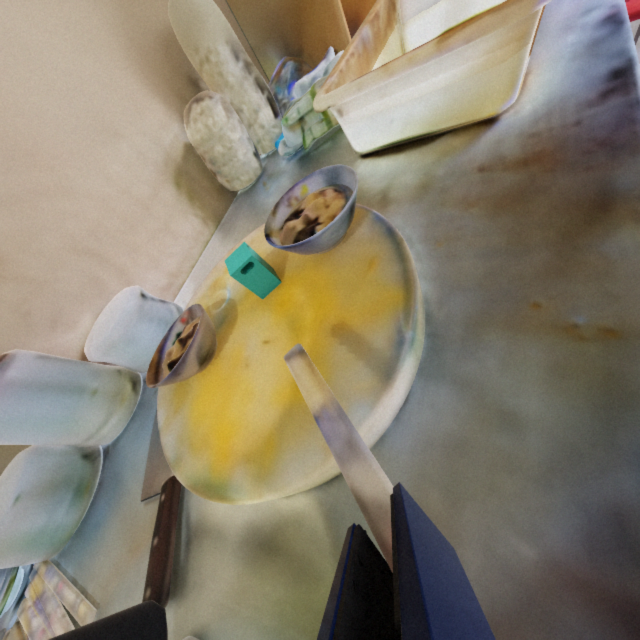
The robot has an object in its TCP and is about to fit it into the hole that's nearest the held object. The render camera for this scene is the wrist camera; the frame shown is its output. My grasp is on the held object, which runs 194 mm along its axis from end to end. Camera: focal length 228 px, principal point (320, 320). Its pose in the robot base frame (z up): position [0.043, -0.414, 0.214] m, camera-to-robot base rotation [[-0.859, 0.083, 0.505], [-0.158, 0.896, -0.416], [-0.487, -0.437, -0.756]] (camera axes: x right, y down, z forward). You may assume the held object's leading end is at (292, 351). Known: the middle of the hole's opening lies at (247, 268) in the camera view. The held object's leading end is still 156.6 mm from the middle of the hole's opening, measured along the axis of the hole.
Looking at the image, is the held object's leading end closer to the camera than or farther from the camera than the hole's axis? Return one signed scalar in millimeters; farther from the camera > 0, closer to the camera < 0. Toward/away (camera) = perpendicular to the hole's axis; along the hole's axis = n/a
-10.4
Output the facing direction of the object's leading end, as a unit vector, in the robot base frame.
[0.71, -0.69, -0.13]
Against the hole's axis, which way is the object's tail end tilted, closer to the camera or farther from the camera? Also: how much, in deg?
closer, 9 deg
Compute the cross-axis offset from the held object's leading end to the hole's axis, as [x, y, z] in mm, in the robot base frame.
[5.4, 4.6, -8.3]
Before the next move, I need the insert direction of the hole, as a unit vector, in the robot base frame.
[0.65, -0.76, 0.00]
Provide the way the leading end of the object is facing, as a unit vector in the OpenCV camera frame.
[-0.44, -0.50, 0.75]
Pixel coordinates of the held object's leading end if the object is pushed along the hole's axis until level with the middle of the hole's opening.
(246, 260)
